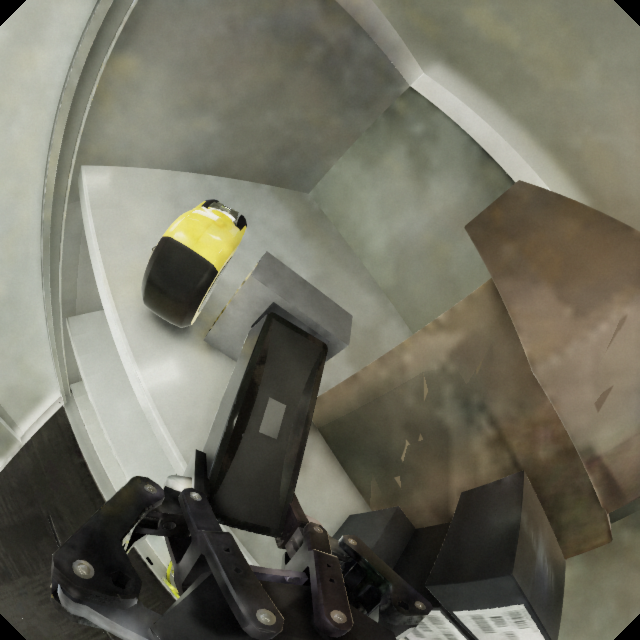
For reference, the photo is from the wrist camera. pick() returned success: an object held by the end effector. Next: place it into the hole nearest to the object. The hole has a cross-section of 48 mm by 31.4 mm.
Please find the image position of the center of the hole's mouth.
(289, 334)
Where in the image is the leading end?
(288, 336)
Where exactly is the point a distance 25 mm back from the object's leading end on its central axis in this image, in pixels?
(278, 368)
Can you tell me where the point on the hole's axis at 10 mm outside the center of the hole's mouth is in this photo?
(285, 344)
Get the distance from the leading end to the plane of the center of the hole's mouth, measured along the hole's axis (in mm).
5.9
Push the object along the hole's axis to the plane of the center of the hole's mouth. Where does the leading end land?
(290, 330)
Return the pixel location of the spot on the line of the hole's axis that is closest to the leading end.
(287, 340)
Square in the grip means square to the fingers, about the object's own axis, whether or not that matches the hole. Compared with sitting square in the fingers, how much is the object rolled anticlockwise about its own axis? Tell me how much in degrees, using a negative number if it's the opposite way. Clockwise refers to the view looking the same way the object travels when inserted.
-1
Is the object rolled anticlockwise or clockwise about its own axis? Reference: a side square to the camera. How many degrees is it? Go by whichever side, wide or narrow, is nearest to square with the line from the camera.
21 degrees clockwise
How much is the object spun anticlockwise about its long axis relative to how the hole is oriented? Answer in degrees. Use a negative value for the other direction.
0
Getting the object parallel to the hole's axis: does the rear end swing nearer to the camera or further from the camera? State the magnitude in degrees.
12 degrees nearer
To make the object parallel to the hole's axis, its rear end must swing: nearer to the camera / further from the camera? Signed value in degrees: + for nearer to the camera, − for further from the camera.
+12
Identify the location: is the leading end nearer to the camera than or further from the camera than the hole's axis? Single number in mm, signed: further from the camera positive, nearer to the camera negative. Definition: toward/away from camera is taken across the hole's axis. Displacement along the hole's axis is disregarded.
-3.7
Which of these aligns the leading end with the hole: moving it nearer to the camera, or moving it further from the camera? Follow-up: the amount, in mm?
3.7 mm further
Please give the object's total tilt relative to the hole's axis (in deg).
12
